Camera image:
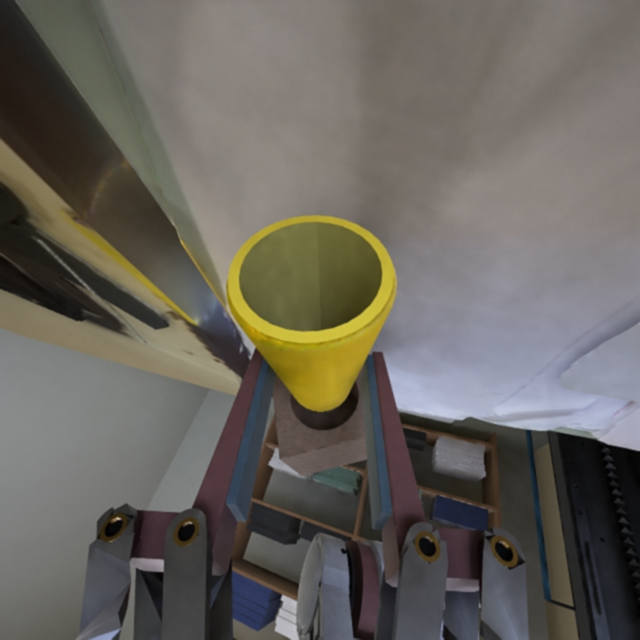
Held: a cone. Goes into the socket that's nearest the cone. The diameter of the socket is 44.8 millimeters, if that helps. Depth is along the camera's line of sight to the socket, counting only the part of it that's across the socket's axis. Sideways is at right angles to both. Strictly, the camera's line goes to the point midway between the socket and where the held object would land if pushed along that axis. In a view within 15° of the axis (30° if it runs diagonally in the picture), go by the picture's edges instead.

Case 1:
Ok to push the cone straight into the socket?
No. Tilt the cone's tail end 5° to the left and 8° further from the camera, pivoting on its leading end. Shift the cone 2.5 mm nearer to the camera. Then guide it straight in.
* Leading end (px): x=321, y=387
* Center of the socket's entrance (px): x=324, y=394
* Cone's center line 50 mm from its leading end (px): x=318, y=355
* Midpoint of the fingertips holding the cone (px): x=318, y=364
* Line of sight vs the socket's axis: 24°
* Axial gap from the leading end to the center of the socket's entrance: 5.4 mm
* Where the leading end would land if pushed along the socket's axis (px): x=322, y=391
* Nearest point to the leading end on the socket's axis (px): x=322, y=391
